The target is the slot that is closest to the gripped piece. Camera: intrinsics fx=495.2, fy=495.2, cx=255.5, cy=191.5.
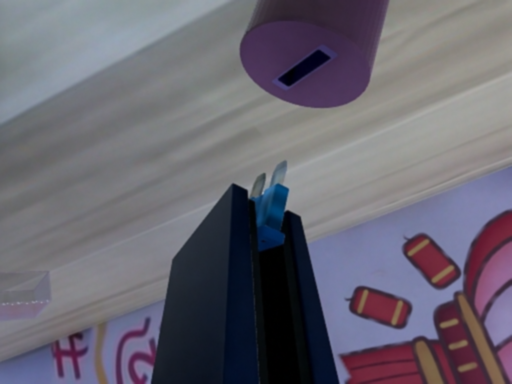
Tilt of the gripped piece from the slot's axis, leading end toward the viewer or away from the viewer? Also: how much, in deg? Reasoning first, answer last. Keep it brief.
If it were straight, the gripped piece would be seen about 65° from end-on
It's seen about 63° from end-on
Its rear end leans 65 - 63 = 2° toward the viewer, so its leading end points away from the viewer
So: away, 2°

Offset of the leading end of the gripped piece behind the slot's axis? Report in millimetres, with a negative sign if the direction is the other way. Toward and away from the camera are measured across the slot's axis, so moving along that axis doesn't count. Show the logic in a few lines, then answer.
Leading end at (271, 169), slot at (302, 69)
Gap along the axis ≈ 30.0 mm
Pushed straight in, it lands at (304, 63)
Its miss has a component of 6.2 px toward the viewer
Scale that way ≈ 2.5 px/mm
Offset = 6.2 / 2.5 = 2.5 mm
So: -2.5
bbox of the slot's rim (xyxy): [276, 48, 331, 87]
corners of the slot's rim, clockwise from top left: (276, 79), (318, 48), (331, 57), (288, 87)
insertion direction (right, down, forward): [0.28, -0.89, 0.37]
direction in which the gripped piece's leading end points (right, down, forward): [0.25, -0.88, 0.41]
